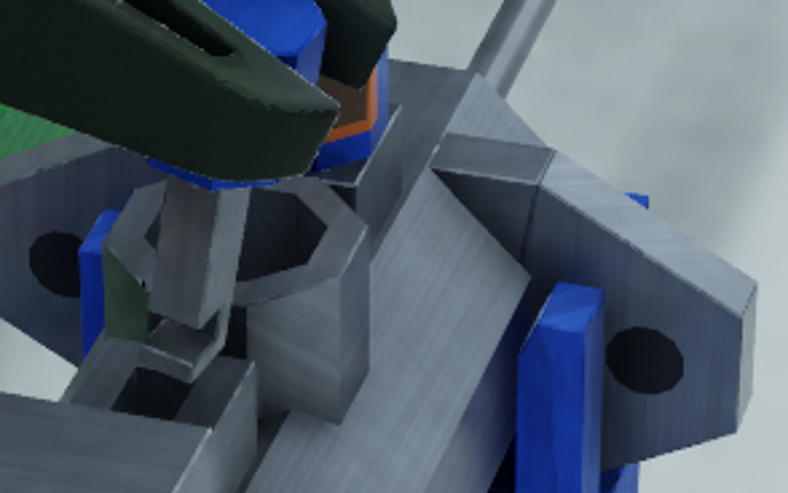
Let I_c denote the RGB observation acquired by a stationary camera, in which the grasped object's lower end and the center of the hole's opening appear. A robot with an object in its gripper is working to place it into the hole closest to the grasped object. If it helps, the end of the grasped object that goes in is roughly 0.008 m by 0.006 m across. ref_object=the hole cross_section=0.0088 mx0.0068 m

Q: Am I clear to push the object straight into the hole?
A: Not yet. Swing the object's rear end 8° to the left and 4° away from the viewer, pivoting on its lower end. Roll it 8° anticlockwise, as seen from its rear end. Shift the object 3 mm to the left and 2 mm away from the viewer. Then push it straight in.
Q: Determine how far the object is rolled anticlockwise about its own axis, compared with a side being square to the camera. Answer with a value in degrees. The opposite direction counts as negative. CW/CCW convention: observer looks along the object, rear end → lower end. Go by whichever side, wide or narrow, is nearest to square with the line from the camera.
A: -21
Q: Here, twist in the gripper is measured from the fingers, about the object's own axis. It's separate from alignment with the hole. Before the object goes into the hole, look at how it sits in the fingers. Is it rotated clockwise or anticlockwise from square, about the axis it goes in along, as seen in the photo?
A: It's rotated clockwise from square.
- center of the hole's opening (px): [153, 395]
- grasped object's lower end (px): [181, 355]
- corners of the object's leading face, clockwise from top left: [172, 324], [225, 346], [190, 386], [136, 364]
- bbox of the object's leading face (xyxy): [136, 324, 225, 386]
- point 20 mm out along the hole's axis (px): [148, 227]
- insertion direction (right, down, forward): [0.02, 0.84, 0.54]
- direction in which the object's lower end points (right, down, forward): [-0.13, 0.80, 0.59]
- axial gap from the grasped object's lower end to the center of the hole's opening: 6 mm
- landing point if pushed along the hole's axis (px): [182, 402]
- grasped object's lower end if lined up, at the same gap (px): [152, 347]
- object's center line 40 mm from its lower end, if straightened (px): [172, 7]
